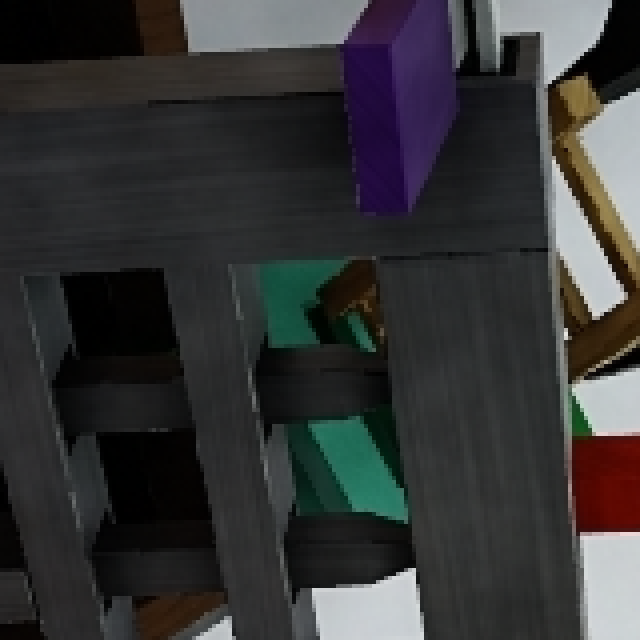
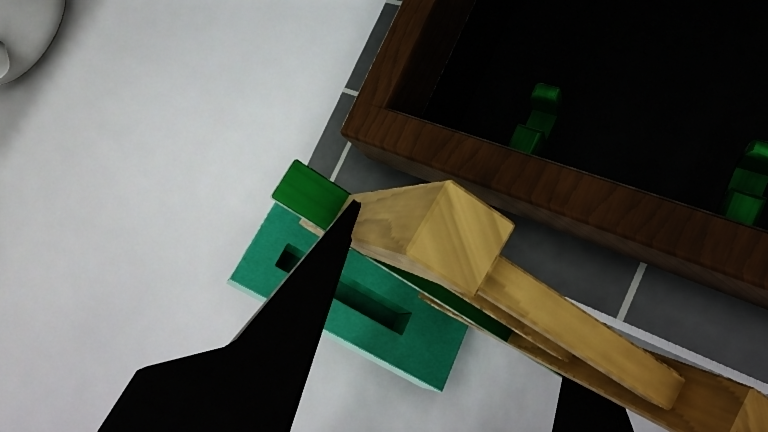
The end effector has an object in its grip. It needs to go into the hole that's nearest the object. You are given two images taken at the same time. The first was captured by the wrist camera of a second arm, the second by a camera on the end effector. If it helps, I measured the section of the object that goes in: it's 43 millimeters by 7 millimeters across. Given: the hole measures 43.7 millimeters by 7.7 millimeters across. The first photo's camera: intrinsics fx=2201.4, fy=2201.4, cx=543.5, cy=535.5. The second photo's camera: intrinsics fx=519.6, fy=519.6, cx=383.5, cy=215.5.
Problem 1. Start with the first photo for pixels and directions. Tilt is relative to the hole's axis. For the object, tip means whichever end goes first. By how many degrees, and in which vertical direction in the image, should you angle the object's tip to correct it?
8° up
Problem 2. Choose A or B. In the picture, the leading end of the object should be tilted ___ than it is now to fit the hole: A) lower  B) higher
B
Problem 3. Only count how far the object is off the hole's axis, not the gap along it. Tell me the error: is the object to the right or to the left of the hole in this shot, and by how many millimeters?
To the left, 4.5 millimeters
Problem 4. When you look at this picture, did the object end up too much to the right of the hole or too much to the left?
left
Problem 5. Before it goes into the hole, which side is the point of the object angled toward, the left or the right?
It's angled toward the left.
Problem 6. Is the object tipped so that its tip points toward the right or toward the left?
Its tip points toward the left.
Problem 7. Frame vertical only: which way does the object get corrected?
Toward the top
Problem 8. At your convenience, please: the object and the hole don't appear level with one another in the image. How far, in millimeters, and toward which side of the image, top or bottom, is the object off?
Toward the bottom, 5.3 mm
